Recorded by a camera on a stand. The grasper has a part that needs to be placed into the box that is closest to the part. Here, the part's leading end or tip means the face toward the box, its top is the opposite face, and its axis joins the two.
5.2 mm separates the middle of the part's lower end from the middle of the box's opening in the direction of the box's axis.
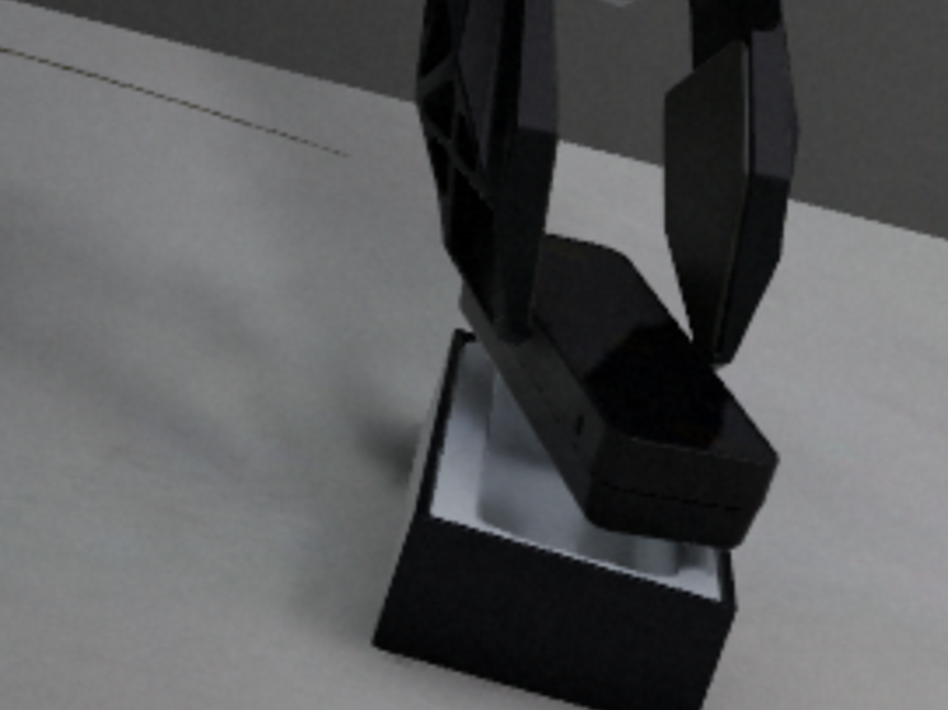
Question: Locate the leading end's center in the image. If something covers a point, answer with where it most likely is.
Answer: [590, 423]

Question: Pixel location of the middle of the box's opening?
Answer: [583, 454]

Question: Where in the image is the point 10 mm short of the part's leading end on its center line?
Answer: [608, 365]

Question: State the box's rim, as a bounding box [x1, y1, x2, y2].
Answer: [466, 355, 691, 574]

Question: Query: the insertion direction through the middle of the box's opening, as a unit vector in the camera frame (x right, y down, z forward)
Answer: [-0.35, 0.91, 0.23]

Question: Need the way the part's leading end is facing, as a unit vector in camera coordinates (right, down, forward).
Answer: [-0.35, 0.89, 0.30]

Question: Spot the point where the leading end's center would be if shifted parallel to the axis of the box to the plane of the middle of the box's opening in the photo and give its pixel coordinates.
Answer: [579, 453]

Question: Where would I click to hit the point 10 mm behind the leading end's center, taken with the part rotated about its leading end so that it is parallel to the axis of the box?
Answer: [610, 364]

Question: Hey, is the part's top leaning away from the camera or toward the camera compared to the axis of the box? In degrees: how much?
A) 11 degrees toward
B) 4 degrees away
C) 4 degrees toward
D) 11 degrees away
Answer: C

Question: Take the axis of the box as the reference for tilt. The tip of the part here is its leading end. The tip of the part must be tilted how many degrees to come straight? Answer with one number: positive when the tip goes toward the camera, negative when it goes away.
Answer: +4°

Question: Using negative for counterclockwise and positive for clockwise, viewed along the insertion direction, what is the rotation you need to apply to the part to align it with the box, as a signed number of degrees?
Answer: +18°

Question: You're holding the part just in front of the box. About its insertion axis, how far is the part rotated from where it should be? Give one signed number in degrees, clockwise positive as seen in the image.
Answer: -18°
